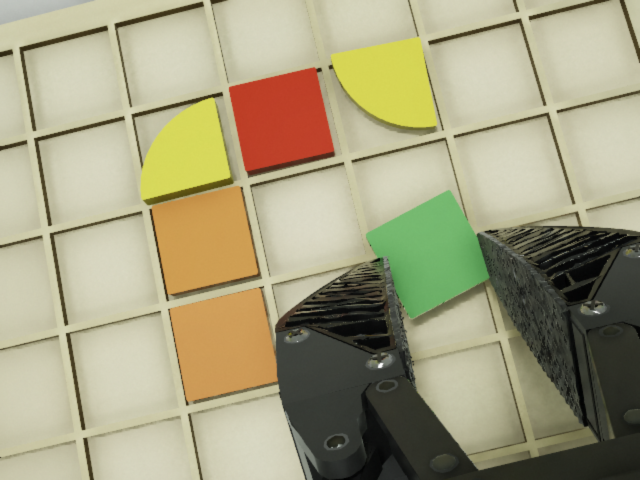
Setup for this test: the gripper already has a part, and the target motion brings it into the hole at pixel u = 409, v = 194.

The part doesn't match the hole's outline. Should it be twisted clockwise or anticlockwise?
clockwise

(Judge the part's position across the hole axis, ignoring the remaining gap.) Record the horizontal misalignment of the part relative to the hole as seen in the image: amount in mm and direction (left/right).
5.0 mm right

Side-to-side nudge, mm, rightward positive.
-5.0 mm

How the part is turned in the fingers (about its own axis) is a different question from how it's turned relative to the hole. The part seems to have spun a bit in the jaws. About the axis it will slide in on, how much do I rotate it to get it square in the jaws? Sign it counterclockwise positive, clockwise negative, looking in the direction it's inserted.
-14°

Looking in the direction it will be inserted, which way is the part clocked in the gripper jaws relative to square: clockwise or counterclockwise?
Counterclockwise

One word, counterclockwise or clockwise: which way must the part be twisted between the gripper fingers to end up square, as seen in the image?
clockwise

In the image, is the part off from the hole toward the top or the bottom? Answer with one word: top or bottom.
bottom

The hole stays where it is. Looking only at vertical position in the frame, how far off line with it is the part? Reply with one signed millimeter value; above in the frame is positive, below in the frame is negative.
-18.2 mm

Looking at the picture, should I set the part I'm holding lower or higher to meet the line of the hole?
higher
